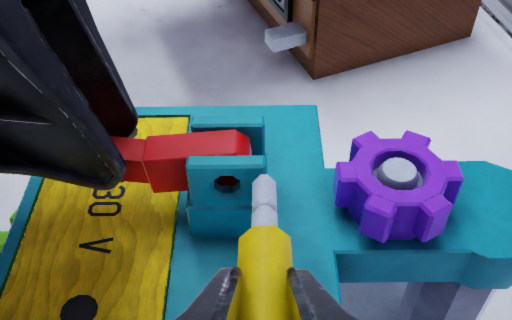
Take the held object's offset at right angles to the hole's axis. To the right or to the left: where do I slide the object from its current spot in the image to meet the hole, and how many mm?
To the left, 13.0 mm

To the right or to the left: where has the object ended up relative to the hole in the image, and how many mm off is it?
To the right, 13.0 mm

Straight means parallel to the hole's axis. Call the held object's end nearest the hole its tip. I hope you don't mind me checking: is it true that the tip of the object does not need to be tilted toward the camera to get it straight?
No

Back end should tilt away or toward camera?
away

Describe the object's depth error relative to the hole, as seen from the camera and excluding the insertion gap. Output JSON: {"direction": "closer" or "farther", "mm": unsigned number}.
{"direction": "closer", "mm": 8.7}

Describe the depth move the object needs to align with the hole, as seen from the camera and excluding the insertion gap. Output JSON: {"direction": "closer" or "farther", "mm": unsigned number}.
{"direction": "farther", "mm": 8.7}
